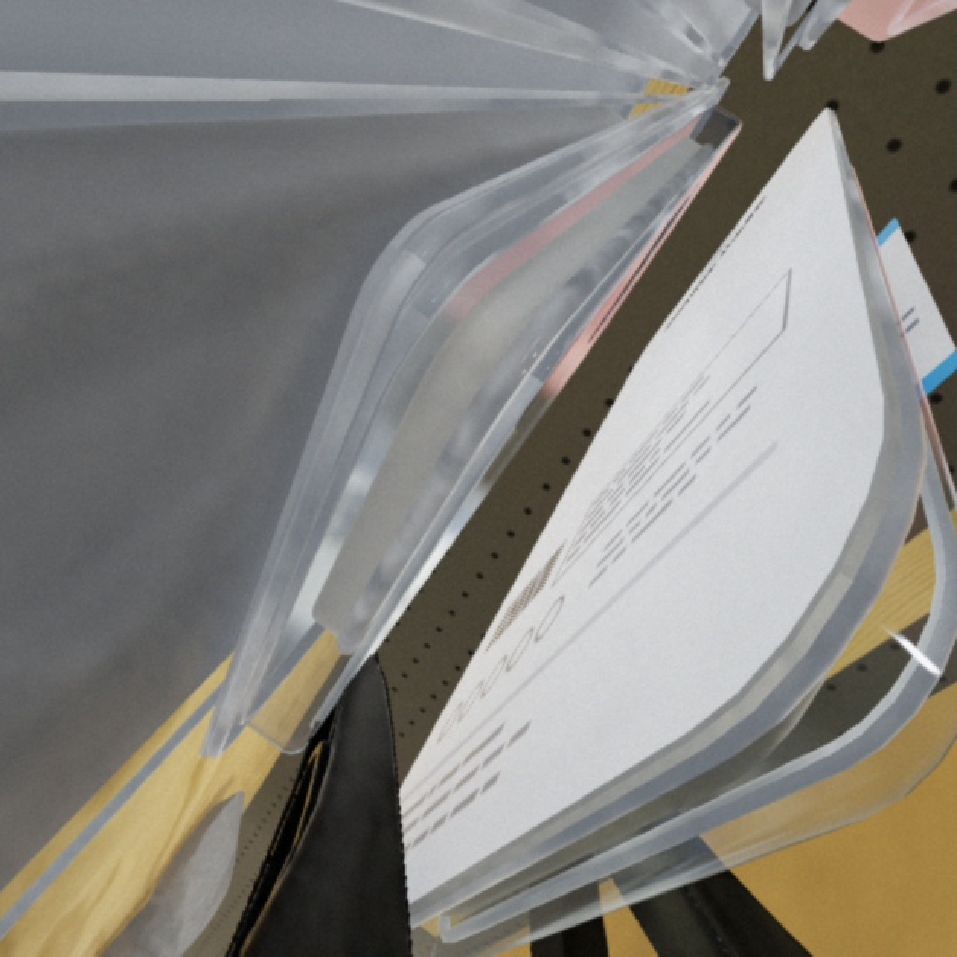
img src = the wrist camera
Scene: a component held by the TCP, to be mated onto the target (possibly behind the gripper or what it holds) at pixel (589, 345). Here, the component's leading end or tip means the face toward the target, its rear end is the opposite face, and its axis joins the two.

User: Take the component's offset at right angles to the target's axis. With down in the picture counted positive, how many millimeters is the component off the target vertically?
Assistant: -5.1 mm
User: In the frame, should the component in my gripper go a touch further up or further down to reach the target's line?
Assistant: down
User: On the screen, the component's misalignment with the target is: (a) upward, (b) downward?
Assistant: (a) upward
